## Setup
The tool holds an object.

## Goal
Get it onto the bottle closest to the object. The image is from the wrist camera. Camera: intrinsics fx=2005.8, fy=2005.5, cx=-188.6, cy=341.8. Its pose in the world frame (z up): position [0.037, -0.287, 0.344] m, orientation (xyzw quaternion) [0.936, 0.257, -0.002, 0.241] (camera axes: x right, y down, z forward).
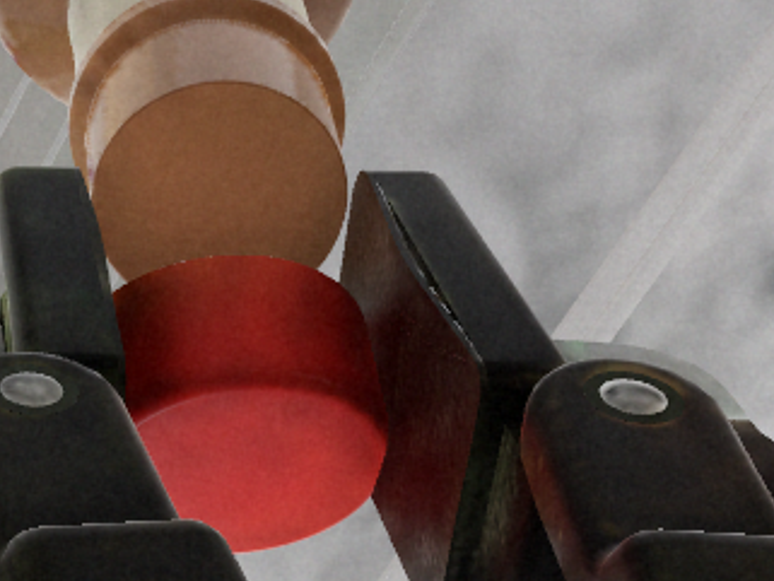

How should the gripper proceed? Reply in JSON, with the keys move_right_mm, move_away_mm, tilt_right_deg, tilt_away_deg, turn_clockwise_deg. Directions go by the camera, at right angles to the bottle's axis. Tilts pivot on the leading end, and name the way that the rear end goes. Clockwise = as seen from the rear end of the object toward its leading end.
{"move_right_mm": 1.7, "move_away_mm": -6.6, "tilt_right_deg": 0, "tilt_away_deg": -25, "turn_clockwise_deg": 0}

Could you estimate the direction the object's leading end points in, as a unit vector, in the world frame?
[-0.28, 0.33, -0.90]

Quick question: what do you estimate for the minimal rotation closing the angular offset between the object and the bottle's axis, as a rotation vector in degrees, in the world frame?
[-19, -16, 0]

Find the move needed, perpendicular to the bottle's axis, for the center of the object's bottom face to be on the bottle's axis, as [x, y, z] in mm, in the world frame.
[-3.0, 6.1, 0.0]

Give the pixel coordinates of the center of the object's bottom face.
(215, 352)

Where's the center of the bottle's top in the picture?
(217, 201)

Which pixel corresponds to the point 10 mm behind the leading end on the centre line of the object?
(227, 451)

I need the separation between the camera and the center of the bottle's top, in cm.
18.1 cm

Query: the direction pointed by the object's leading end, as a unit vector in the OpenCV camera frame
[0.03, -0.79, 0.62]

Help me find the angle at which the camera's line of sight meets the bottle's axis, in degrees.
23°

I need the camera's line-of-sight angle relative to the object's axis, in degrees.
53°

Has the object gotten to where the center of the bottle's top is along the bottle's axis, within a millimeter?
no

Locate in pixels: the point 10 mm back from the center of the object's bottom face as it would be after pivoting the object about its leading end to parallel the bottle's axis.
(222, 410)

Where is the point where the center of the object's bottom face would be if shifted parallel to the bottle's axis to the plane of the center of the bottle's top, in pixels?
(206, 271)

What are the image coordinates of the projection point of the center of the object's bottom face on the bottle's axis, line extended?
(227, 278)
